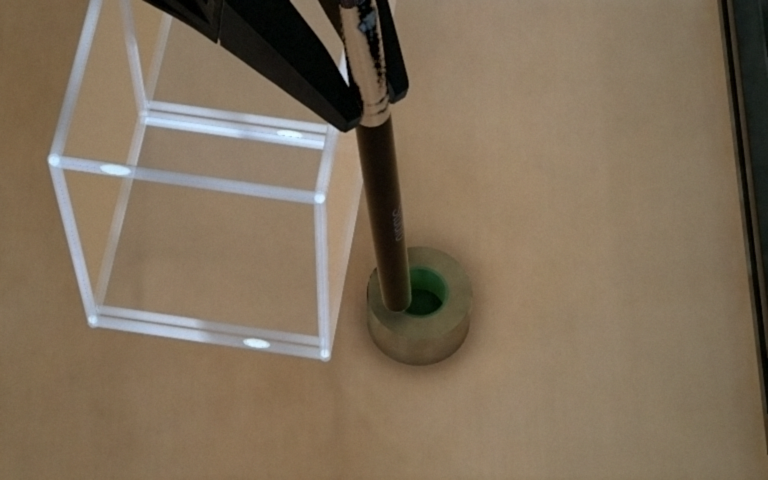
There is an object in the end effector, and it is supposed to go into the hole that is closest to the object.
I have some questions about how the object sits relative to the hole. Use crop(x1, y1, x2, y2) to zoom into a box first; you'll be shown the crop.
crop(330, 230, 480, 380)
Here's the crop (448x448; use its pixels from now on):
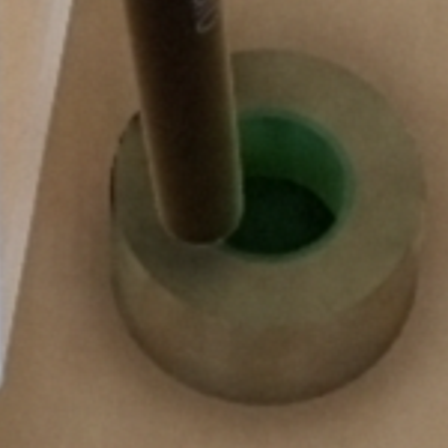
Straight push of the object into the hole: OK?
No. Swing the object's rear end 5 deg to the right, pivoting on its leading end. Move the object 5 mm to the right and 4 mm further from the camera. Then push it straight in.
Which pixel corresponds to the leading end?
(202, 217)
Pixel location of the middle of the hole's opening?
(268, 185)
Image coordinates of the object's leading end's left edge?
(160, 216)
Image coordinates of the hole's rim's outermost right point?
(345, 189)
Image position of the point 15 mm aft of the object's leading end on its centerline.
(189, 126)
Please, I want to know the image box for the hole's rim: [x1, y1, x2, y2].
[190, 116, 345, 255]
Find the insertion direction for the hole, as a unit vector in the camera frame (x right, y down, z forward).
[-0.01, 0.47, 0.88]
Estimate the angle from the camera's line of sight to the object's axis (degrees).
28 deg
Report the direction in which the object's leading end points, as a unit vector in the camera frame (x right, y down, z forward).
[0.07, 0.49, 0.87]
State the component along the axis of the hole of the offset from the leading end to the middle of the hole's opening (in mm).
2 mm
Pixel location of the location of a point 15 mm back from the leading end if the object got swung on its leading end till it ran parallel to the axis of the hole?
(204, 129)
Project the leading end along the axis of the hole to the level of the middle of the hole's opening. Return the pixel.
(201, 226)
